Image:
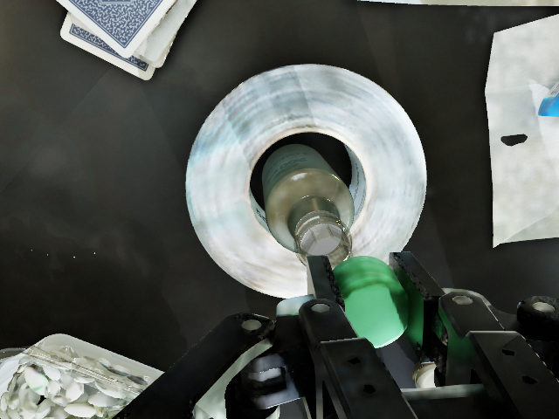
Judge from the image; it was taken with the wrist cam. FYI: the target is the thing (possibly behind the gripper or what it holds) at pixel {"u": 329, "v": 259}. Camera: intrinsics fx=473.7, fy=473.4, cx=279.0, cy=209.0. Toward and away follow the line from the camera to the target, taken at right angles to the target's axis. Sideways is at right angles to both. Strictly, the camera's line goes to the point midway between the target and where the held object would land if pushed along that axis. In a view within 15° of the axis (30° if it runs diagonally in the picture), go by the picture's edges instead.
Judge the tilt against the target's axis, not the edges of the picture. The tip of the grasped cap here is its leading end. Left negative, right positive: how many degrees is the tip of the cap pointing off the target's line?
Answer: 1.9°
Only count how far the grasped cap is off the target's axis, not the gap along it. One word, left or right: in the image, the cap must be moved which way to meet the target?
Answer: left
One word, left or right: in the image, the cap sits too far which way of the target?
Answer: right
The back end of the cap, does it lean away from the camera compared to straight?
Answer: Yes
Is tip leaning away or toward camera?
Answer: toward
